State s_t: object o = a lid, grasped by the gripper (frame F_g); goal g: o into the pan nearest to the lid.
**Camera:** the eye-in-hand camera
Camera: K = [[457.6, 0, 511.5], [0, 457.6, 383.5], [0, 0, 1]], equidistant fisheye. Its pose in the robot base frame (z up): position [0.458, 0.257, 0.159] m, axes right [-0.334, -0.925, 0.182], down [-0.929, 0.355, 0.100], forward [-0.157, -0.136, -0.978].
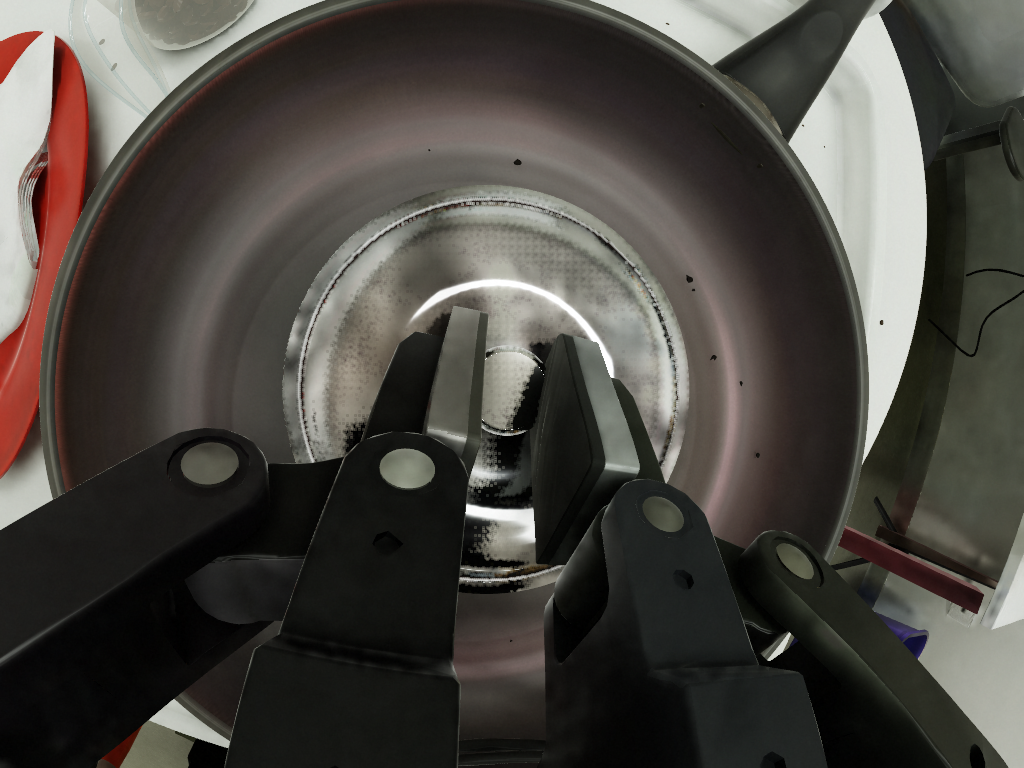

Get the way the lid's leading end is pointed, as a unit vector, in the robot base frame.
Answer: [-0.11, 0.02, -0.99]
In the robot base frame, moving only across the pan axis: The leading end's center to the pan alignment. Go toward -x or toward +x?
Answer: -x
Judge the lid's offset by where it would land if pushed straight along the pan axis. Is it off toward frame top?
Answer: Yes
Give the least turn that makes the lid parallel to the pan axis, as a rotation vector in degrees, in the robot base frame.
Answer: [-1, -6, 0]
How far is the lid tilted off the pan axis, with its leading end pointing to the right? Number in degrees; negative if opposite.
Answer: 1
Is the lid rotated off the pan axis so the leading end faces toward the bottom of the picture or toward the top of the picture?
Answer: Down
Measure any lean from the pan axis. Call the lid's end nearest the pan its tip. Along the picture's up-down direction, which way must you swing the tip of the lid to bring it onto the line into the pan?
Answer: Upward
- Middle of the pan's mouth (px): (497, 475)
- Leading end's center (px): (496, 389)
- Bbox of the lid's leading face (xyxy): [284, 186, 686, 591]
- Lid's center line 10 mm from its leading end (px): (502, 390)
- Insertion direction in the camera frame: [-0.18, -0.10, 0.98]
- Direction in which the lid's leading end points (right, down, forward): [-0.16, 0.01, 0.99]
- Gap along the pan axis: 17 mm
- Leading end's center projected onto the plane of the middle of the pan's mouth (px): (486, 382)
